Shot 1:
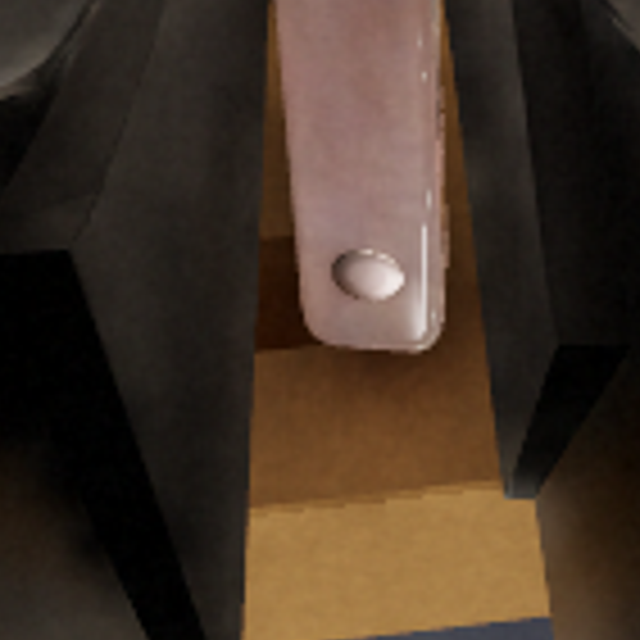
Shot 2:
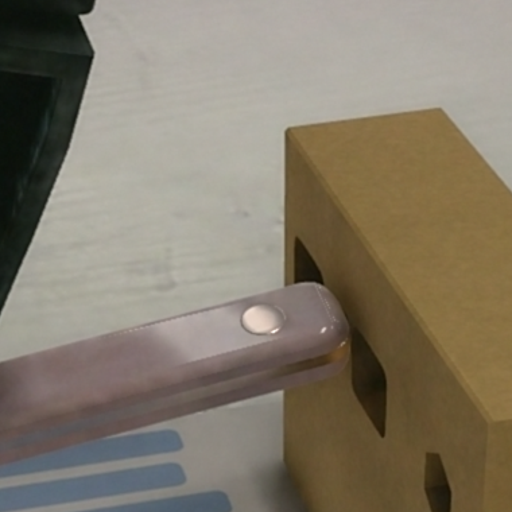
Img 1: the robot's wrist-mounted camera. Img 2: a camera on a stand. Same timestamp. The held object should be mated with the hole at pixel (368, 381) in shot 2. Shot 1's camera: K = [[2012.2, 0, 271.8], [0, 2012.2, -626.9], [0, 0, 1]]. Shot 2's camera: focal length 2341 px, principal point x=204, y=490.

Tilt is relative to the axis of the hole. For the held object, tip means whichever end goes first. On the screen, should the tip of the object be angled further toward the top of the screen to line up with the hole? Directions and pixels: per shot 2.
No
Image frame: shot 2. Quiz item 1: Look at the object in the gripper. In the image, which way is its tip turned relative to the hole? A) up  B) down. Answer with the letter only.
A
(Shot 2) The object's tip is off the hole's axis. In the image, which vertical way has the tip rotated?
Up
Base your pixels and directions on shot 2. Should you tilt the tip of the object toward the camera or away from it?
away
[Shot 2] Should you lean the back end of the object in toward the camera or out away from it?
toward
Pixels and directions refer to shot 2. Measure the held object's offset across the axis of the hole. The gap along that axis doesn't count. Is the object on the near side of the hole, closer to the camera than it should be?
No
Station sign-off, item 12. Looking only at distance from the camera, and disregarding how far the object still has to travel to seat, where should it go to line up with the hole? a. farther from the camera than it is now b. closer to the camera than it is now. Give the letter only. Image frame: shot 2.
b
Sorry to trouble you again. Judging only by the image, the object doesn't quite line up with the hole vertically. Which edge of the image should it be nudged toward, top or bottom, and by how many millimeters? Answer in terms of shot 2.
Bottom, 8.1 mm
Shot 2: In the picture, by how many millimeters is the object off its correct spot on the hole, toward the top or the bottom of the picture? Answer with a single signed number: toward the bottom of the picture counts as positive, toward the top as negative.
-8.1 mm
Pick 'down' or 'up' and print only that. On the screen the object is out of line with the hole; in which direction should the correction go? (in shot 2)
down
